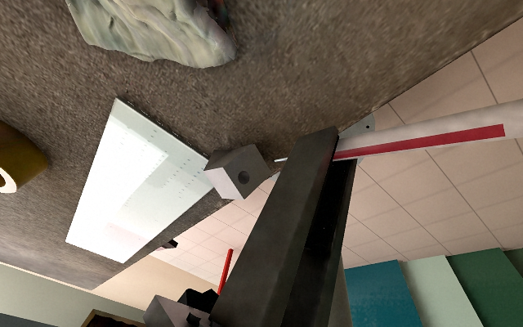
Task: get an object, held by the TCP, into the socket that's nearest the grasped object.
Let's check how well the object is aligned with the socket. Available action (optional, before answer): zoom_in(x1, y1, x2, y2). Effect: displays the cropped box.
zoom_in(210, 130, 310, 230)
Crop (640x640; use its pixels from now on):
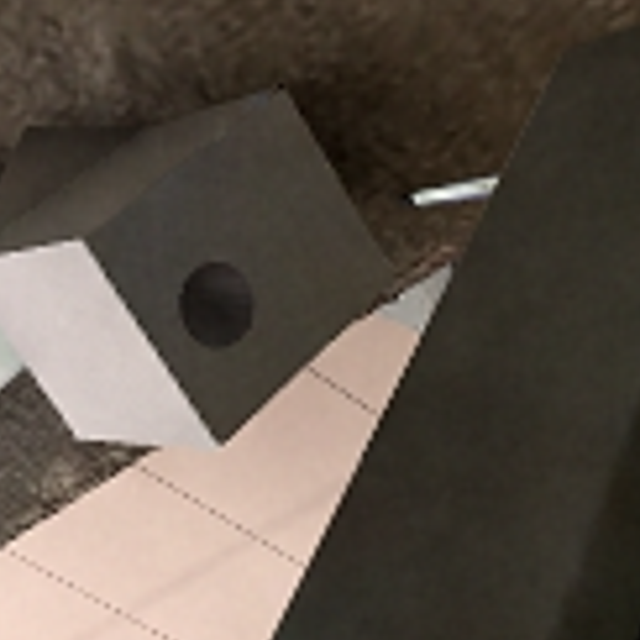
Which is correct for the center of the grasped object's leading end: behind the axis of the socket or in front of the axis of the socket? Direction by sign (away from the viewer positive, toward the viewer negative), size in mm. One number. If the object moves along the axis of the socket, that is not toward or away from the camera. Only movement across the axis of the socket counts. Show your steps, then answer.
Leading end at (400, 201), socket at (217, 305)
Gap along the axis ≈ 49.2 mm
Pushed straight in, it lands at (178, 240)
Its miss has a component of 31.0 px toward the viewer
Scale that way ≈ 6.12 px/mm
Offset = 31.0 / 6.12 = 5.1 mm
Final answer: -5.1
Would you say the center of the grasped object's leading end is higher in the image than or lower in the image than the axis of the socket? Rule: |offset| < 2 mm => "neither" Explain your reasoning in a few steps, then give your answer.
Leading end at (400, 201), socket at (217, 305)
Gap along the axis ≈ 49.2 mm
Pushed straight in, it lands at (178, 240)
Its miss has a component of 69.2 px toward the top of the picture
Scale that way ≈ 7.08 px/mm
Offset = 69.2 / 7.08 = 9.8 mm
Final answer: Higher
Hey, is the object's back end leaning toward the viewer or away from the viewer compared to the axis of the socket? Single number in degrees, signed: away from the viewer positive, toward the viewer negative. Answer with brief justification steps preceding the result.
If it were straight, the object would be seen about 40° from end-on
It's seen about 40° from end-on
Its back end leans 40 - 40 = 0°
Final answer: 0
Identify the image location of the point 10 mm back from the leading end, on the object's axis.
(462, 191)
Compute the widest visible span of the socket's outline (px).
87
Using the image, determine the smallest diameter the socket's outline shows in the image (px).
74
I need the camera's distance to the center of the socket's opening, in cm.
18.5 cm
